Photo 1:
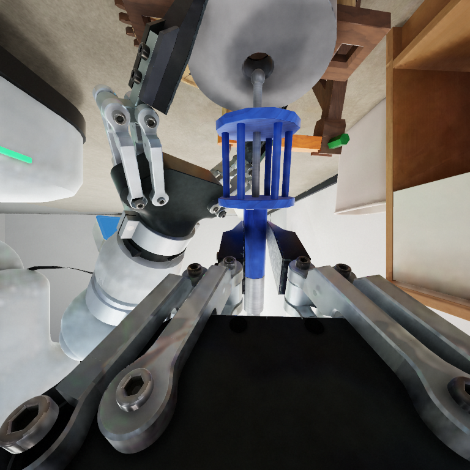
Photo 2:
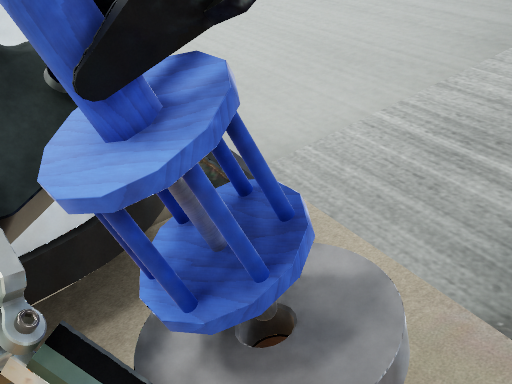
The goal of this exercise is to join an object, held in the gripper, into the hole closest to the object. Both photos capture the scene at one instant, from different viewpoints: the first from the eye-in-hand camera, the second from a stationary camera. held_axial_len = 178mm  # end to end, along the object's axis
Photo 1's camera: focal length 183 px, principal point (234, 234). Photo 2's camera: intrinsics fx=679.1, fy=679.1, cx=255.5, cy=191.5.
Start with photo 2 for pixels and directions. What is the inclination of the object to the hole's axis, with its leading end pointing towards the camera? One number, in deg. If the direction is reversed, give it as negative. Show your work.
If it were straight, the object would be seen about 50° from end-on
It's seen about 44° from end-on
Its back end leans 50 - 44 = 6° nearer to the camera, so its leading end points further from the camera
Answer: -6
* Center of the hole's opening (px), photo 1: (257, 68)
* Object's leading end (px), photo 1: (258, 69)
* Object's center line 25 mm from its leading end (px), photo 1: (257, 119)
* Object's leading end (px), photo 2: (269, 315)
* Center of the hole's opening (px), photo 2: (265, 324)
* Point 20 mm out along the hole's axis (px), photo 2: (250, 271)
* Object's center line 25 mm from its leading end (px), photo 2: (231, 261)
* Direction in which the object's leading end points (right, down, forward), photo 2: [0.42, 0.69, 0.59]
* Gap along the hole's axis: 2.5 mm
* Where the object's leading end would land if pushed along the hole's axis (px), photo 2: (270, 321)
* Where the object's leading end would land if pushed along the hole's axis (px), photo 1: (258, 65)

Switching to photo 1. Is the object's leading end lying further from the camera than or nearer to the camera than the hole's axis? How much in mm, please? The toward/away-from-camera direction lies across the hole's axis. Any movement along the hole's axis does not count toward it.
Nearer, 1.9 mm
